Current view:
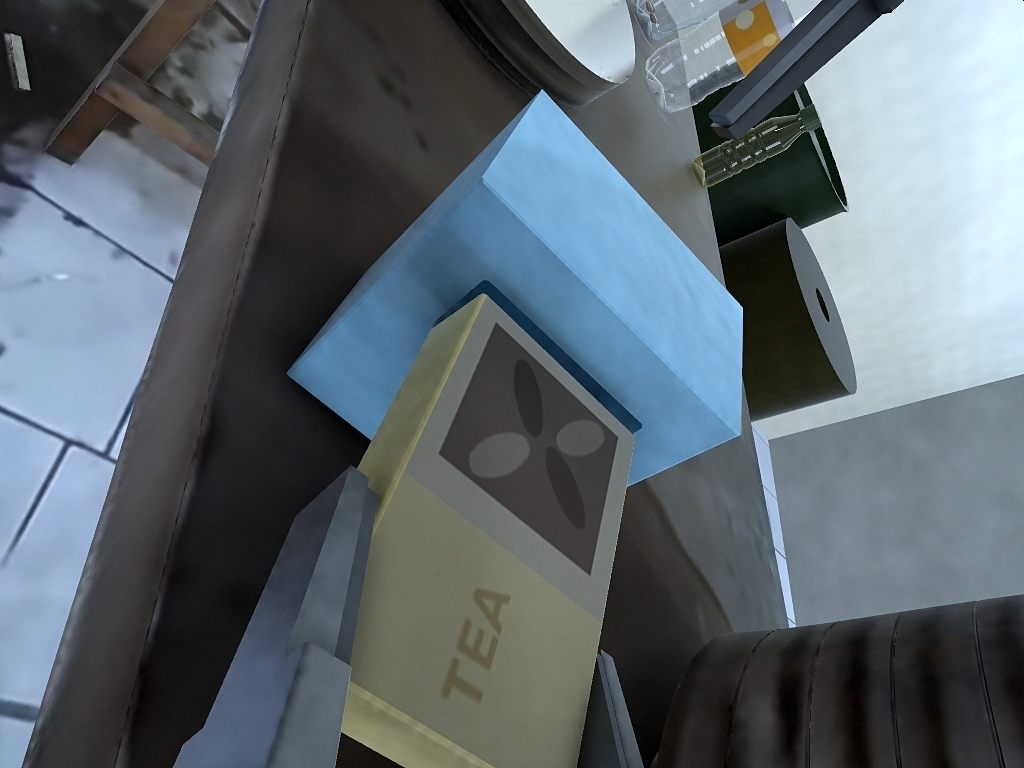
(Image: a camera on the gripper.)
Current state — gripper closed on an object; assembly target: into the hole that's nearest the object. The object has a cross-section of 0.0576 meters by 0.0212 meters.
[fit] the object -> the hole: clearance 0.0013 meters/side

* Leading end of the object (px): (536, 383)
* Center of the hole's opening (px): (538, 377)
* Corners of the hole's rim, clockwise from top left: (429, 325), (485, 277), (645, 427), (583, 460)
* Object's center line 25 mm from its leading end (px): (511, 457)
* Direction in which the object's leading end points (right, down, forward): [0.26, -0.68, 0.68]
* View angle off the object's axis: 46 degrees
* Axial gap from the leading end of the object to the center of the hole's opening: 8 mm
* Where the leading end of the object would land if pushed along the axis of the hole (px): (543, 365)
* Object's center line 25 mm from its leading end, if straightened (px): (511, 452)

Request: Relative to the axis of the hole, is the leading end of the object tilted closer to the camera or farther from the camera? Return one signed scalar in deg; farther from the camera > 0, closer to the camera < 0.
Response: -4

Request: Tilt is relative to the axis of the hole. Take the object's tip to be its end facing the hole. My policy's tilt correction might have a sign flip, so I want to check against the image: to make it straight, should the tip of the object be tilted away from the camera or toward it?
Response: The tip should be tilted away from the camera.

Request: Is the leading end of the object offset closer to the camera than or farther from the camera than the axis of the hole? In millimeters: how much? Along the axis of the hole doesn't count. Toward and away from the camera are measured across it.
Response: 4 mm closer

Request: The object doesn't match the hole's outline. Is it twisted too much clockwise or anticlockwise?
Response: clockwise

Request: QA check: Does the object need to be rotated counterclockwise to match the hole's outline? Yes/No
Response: Yes

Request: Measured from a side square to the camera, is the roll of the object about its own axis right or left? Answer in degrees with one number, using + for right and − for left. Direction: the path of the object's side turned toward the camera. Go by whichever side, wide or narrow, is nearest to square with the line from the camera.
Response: 33
